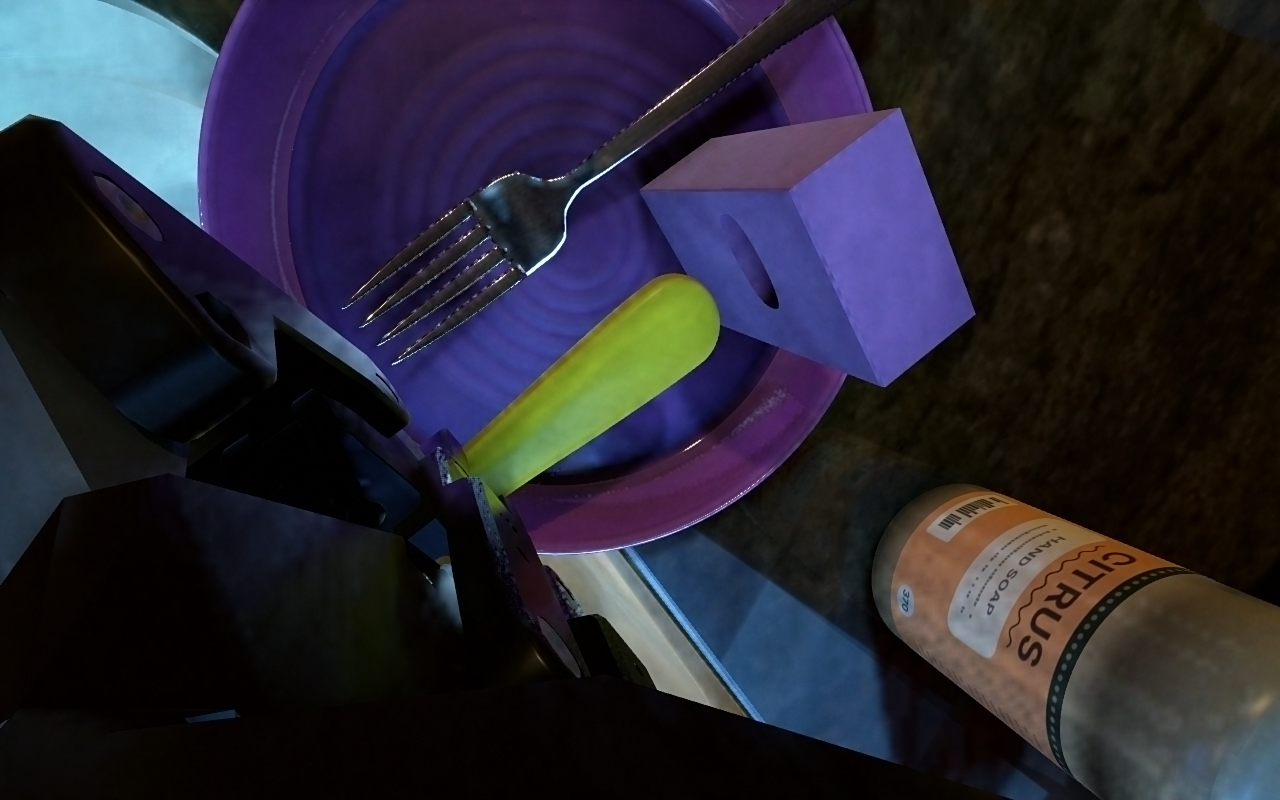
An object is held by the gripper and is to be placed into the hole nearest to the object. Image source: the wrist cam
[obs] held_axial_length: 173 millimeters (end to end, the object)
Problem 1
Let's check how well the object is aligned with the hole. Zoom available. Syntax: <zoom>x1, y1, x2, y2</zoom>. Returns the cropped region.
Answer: <zoom>330, 110, 840, 620</zoom>
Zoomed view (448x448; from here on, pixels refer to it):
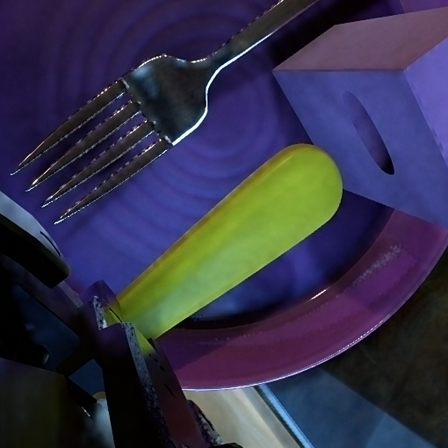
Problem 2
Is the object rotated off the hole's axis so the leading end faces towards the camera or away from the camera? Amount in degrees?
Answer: 0°
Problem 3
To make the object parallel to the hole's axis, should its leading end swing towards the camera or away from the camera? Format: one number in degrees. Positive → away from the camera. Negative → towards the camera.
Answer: 0
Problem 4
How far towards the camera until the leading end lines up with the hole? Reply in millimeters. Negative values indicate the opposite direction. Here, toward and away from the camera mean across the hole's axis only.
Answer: -5
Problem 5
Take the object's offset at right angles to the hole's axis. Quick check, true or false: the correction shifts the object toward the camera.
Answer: False
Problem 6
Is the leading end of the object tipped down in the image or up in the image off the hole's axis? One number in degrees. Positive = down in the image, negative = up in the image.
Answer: -1
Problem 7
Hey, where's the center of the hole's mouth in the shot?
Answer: (368, 134)
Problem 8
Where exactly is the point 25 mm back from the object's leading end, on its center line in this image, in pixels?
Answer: (259, 220)
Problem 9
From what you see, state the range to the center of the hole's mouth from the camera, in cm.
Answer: 16.8 cm
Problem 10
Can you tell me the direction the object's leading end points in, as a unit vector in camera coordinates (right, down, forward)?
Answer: [0.78, -0.61, 0.11]
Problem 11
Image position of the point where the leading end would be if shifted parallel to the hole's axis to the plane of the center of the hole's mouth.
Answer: (376, 132)
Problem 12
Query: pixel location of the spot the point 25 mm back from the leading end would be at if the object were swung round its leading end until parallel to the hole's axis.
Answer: (259, 220)
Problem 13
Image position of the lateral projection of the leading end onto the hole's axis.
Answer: (328, 164)
